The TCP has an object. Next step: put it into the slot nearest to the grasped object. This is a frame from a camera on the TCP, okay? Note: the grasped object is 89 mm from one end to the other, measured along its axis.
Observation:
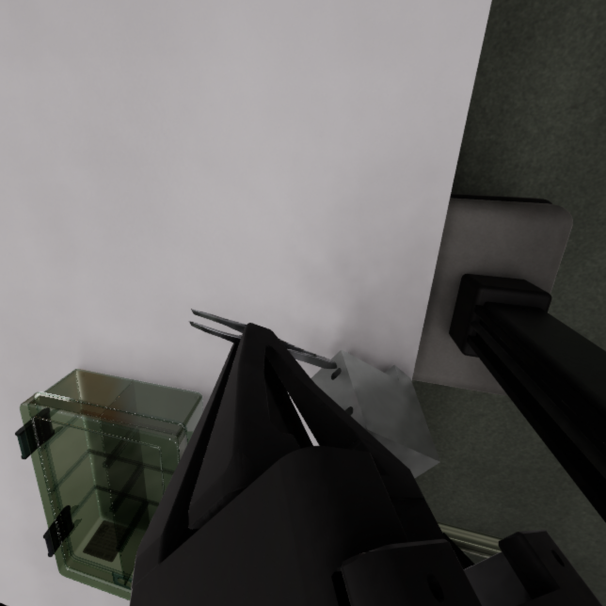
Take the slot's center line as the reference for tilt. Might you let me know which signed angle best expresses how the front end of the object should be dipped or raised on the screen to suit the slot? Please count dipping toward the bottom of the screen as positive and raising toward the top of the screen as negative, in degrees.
+6°
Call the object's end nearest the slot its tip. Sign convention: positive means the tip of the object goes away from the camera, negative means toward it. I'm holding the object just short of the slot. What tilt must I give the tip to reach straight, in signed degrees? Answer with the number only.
-7
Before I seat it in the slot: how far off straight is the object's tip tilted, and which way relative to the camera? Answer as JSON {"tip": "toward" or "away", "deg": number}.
{"tip": "away", "deg": 7}
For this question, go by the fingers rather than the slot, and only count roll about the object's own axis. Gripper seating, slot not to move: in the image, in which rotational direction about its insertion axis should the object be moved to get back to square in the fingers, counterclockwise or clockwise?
Counterclockwise
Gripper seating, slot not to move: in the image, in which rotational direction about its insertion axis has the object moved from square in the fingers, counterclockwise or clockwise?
Clockwise
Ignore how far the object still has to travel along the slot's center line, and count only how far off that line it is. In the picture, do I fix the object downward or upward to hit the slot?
Fix it downward in the picture.
